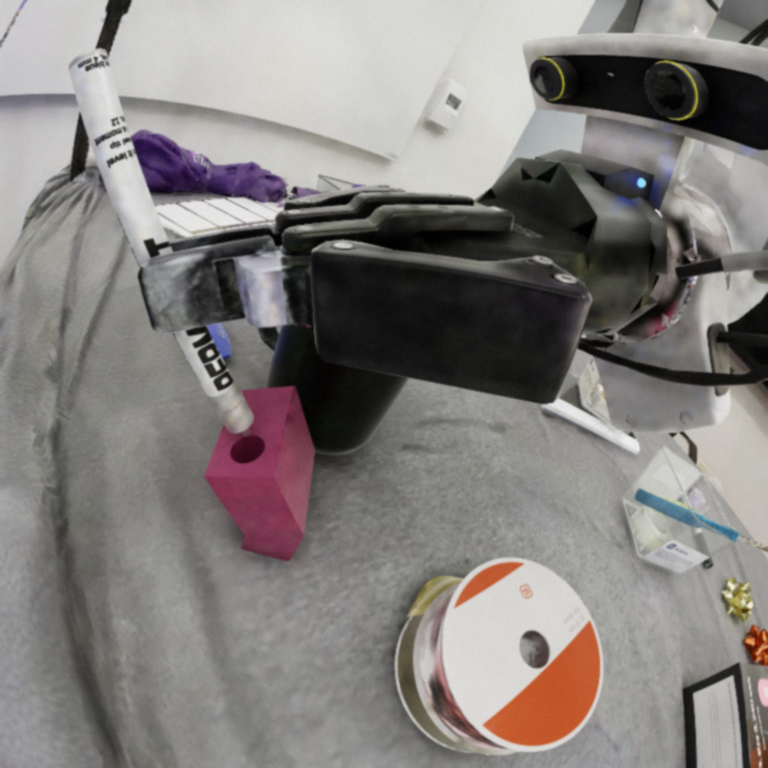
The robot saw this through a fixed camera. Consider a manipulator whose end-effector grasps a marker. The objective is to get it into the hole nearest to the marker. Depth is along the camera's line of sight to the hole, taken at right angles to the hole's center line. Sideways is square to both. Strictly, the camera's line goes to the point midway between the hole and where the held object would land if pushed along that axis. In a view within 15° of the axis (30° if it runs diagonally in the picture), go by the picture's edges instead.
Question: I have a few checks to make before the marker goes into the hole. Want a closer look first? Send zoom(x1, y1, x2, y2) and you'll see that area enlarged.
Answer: zoom(140, 310, 320, 490)
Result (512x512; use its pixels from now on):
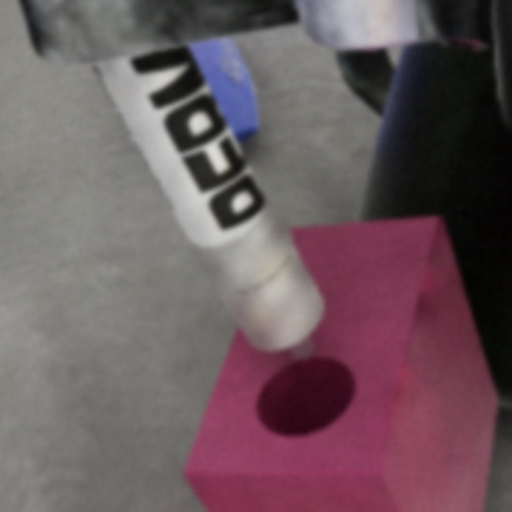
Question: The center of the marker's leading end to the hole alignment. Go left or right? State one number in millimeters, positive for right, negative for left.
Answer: -2.6
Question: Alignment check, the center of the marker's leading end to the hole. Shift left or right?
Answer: Left
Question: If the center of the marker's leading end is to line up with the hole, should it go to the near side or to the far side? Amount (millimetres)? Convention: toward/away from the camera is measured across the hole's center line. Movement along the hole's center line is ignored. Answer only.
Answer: Near side, 4.6 mm
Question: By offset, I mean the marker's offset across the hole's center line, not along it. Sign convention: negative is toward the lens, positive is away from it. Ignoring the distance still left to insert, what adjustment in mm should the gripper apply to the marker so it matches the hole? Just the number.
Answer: -4.6
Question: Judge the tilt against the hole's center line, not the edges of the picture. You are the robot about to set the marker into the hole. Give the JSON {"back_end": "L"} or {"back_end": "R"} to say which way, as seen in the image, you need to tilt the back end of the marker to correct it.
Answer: {"back_end": "R"}
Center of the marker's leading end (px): (307, 355)
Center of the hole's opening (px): (305, 395)
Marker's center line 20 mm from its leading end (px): (245, 251)
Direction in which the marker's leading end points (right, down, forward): [0.16, 0.73, 0.66]
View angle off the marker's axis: 49°
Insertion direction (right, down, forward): [0.08, 0.78, 0.62]
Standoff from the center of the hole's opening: 2.3 mm
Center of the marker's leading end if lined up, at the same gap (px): (299, 384)
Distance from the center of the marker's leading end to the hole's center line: 5.3 mm
